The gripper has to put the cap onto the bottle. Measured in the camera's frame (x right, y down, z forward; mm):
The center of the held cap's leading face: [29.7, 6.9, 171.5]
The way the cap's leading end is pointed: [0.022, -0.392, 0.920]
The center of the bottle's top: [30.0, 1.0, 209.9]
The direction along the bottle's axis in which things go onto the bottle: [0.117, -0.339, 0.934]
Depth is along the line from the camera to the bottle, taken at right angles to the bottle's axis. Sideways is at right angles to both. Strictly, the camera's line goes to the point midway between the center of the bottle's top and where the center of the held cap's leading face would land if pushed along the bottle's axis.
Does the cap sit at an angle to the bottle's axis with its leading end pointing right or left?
left

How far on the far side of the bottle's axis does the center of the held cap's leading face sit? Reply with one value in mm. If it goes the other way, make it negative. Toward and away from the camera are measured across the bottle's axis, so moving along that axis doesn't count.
-7

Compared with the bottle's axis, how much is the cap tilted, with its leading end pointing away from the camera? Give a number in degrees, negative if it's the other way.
-4

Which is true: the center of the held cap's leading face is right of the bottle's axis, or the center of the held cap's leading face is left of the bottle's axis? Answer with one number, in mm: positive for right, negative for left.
5
